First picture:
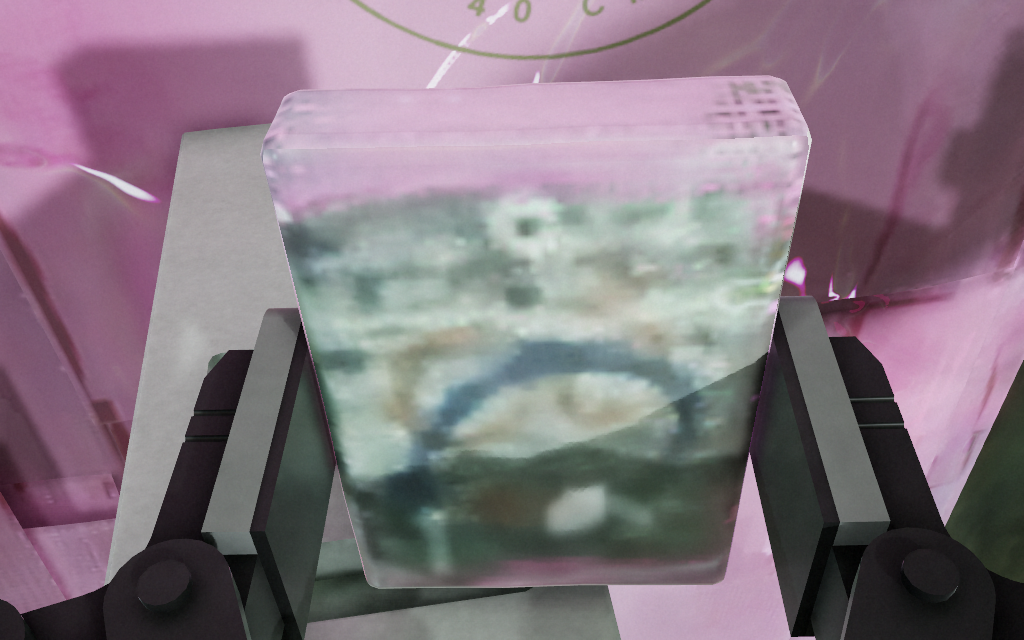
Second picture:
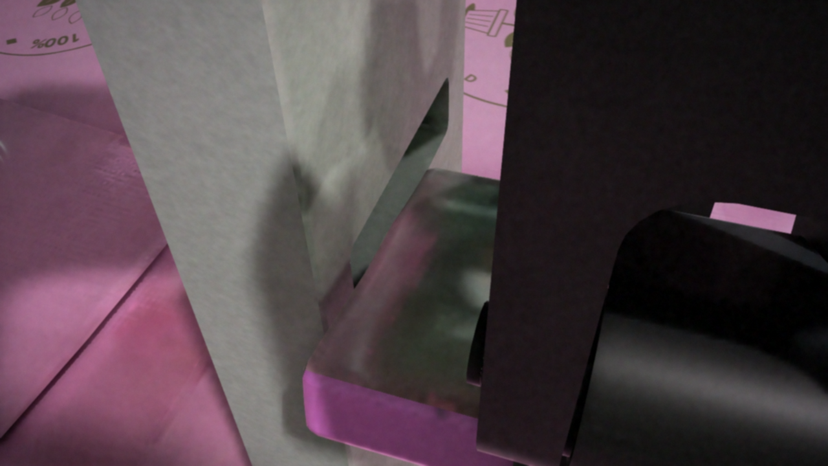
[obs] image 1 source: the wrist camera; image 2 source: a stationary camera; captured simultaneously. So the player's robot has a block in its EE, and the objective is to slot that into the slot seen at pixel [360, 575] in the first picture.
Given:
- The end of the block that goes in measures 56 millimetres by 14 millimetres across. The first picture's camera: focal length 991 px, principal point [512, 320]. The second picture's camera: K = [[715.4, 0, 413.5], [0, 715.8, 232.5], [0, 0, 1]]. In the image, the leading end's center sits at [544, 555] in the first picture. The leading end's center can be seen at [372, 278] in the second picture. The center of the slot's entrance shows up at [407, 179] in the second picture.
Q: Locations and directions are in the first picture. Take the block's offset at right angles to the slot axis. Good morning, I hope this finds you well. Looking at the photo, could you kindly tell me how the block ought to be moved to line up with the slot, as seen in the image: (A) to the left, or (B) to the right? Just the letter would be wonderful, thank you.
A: A

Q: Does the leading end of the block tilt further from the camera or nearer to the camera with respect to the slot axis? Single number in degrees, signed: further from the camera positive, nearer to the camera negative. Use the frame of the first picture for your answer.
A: -1

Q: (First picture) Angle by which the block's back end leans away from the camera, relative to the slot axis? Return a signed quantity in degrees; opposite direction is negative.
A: 1

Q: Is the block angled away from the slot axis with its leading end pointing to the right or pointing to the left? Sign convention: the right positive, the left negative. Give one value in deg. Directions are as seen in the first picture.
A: 1

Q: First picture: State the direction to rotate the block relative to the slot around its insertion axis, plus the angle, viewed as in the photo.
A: counterclockwise, 9°

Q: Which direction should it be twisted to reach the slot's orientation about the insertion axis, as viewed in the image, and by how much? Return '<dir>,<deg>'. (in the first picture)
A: counterclockwise,9
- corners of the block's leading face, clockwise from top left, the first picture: [377, 523], [712, 517], [725, 589], [367, 594]
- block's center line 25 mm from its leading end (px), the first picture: [542, 453]
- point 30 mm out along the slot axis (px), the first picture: [333, 458]
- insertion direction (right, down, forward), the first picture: [0.02, 0.73, 0.69]
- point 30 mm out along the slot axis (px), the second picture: [559, 209]
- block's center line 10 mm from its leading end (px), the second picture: [430, 292]
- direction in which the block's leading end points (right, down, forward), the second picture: [-0.95, -0.21, 0.23]
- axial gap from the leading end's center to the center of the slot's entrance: 4 mm
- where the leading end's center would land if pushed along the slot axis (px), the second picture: [347, 273]
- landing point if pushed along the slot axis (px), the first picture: [544, 570]
